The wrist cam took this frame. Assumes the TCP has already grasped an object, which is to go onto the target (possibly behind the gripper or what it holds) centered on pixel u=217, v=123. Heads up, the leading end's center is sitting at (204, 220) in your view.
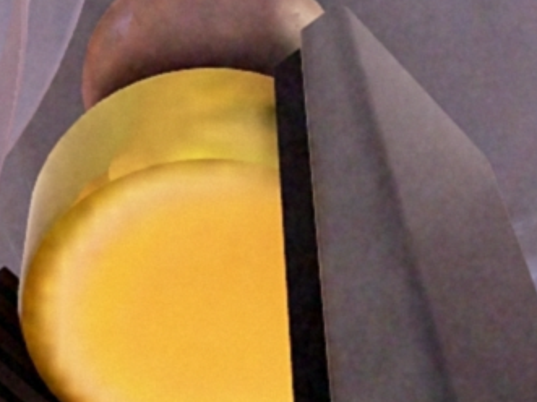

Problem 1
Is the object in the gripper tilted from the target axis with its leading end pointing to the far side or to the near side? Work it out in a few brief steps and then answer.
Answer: Leading end at (204, 220)
10 mm back along its center line: (208, 288)
If it were straight, that would be at (208, 277)
The difference has a component of 11.1 px to the far side
At about 10.2 px/mm, that's 11.1 / 10.2 = 1.1 mm
Its rear end leans asin(1.1 / 10) = 6° that way, so its leading end points to the near side
Final answer: Near side
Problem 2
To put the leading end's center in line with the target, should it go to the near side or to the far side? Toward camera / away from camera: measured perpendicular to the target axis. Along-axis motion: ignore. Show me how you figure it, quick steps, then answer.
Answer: Leading end at (204, 220), target at (217, 123)
Gap along the axis ≈ 5.6 mm
Pushed straight on, it lands at (202, 190)
Its miss has a component of 66.1 px to the far side
Scale that way ≈ 9.85 px/mm
Offset = 66.1 / 9.85 = 6.7 mm
Final answer: Near side
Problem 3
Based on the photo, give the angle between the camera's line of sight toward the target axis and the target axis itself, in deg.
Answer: 26°
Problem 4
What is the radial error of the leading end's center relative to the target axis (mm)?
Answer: 7.0 mm
